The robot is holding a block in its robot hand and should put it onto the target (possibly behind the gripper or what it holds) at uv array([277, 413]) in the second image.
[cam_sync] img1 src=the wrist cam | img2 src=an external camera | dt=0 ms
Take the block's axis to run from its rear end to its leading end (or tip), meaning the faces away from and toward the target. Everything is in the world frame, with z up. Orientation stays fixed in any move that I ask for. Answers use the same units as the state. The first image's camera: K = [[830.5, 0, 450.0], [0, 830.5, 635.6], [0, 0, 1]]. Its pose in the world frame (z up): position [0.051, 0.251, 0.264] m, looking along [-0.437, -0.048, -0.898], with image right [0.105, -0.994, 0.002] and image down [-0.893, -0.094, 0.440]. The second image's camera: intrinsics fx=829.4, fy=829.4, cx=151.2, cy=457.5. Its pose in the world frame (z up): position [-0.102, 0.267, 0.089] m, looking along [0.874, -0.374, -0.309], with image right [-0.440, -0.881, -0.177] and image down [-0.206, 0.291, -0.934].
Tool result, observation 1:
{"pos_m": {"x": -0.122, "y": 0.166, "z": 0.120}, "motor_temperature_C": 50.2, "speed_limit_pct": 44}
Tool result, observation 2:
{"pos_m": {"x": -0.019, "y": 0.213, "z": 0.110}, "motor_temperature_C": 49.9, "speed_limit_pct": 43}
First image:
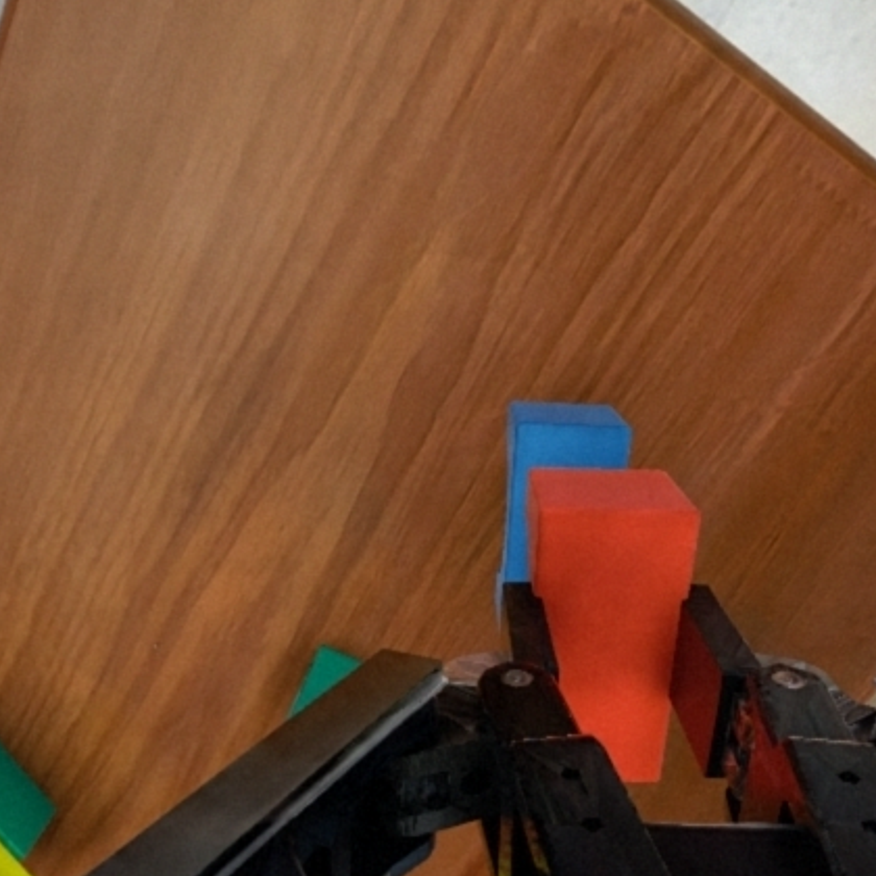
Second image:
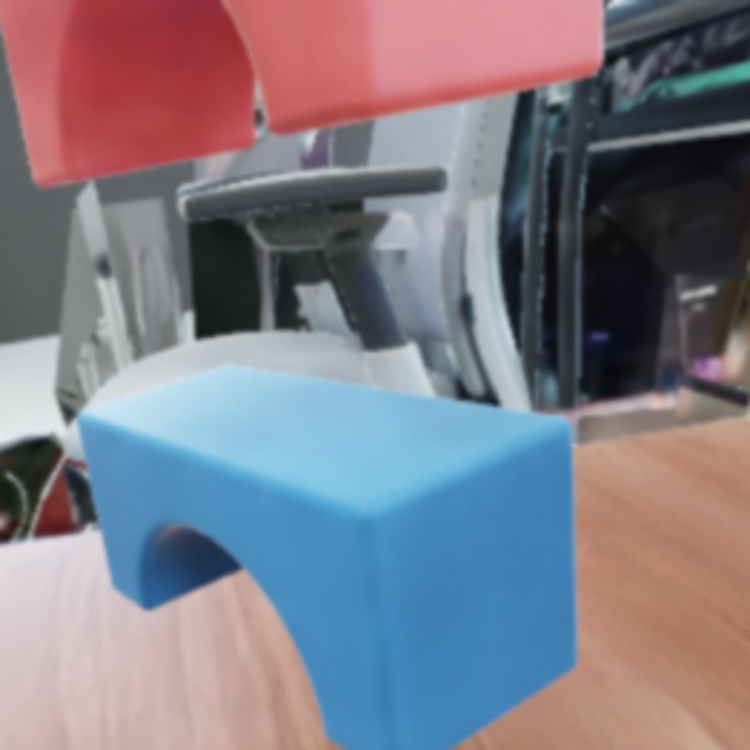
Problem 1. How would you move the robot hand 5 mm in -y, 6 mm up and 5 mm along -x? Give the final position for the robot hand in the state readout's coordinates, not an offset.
{"x": -0.024, "y": 0.208, "z": 0.116}
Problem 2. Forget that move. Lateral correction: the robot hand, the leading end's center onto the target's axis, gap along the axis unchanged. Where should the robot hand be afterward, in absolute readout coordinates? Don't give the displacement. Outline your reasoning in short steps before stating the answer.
Now at {"x": -0.019, "y": 0.213, "z": 0.110}
Move by {"x": 0.002, "y": 0.001, "z": 0.000}
x: -0.019 + 0.002 = -0.017
y: 0.213 + 0.001 = 0.214
z: 0.110 + 0.000 = 0.110
Final answer: {"x": -0.017, "y": 0.214, "z": 0.110}
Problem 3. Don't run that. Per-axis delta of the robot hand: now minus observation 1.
{"x": 0.103, "y": 0.047, "z": -0.010}
